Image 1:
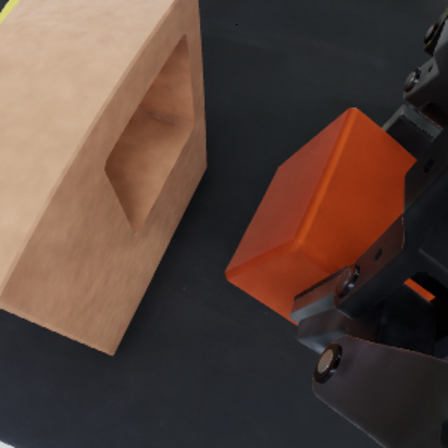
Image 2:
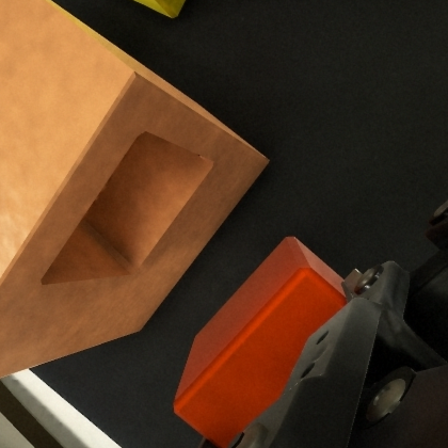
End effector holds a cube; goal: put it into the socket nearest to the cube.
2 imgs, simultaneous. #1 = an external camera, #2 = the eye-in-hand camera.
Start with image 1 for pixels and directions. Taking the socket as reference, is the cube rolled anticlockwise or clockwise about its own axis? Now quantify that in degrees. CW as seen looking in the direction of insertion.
clockwise, 3°
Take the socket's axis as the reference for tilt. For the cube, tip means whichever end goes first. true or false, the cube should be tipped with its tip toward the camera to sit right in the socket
false
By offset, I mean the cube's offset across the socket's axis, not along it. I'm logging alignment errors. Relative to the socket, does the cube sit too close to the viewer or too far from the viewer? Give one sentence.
It sits too far from the viewer.
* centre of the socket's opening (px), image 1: [159, 140]
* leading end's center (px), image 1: [284, 194]
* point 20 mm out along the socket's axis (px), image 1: [219, 162]
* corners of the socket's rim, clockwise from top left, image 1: [186, 30], [194, 126], [136, 237], [102, 166]
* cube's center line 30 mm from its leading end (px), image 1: [358, 250]
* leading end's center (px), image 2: [237, 308]
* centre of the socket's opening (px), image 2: [137, 216]
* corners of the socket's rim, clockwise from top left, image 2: [142, 129], [215, 162], [134, 274], [37, 285]
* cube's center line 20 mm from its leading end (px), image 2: [289, 353]
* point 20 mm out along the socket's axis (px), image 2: [183, 258]
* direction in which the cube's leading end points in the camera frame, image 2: [-0.76, -0.65, -0.07]
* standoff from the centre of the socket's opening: 41.3 mm
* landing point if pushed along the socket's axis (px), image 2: [139, 219]
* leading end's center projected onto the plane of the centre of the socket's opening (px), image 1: [158, 146]
